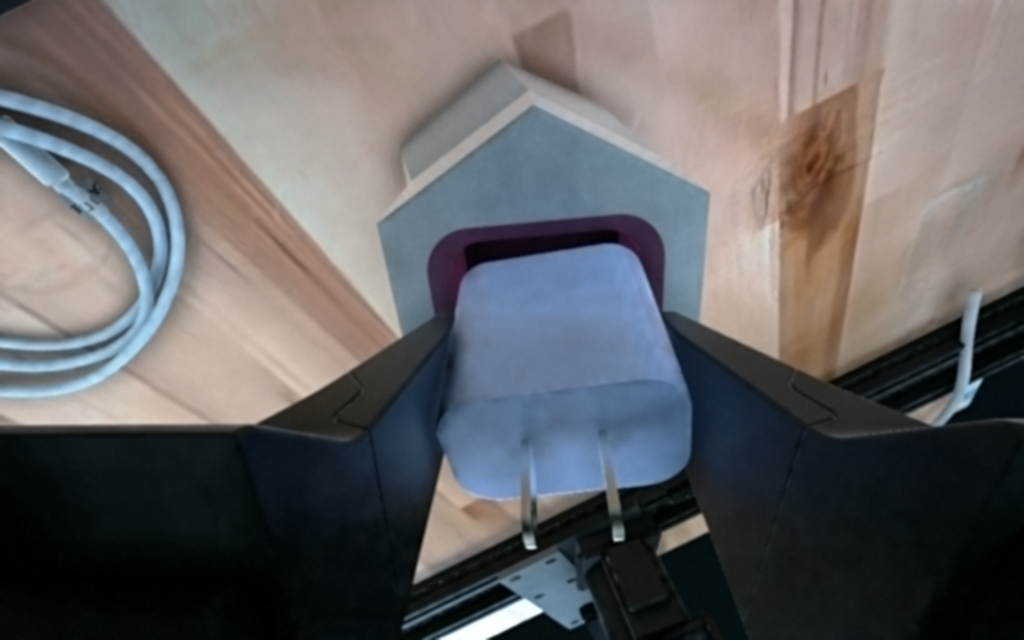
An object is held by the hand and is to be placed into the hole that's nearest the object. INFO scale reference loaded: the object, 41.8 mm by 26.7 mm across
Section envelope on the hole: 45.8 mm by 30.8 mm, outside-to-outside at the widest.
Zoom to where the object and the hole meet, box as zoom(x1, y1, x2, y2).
zoom(270, 100, 800, 630)
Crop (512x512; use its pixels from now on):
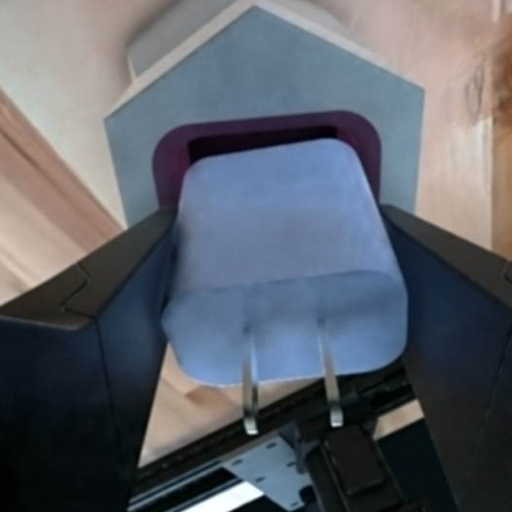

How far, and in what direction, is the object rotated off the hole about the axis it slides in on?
5.1 degrees counterclockwise

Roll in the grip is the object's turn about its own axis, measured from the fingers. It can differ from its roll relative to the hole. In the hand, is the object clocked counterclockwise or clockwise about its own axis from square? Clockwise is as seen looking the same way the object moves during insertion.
Counterclockwise

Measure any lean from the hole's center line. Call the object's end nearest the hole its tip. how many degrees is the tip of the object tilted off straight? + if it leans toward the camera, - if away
+8.8°

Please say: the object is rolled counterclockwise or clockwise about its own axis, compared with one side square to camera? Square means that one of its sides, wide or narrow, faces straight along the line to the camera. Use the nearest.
Counterclockwise

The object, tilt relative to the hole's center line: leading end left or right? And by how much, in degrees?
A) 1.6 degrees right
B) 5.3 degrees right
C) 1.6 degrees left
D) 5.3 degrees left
A

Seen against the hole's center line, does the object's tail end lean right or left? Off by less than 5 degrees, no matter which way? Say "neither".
neither
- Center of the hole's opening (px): (267, 189)
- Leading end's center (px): (272, 195)
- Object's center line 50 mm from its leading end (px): (288, 369)
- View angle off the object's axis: 34.7 degrees
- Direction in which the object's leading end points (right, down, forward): [0.01, -0.60, 0.80]
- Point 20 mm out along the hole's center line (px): (272, 229)
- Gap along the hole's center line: 3.7 mm
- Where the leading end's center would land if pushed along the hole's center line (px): (272, 188)
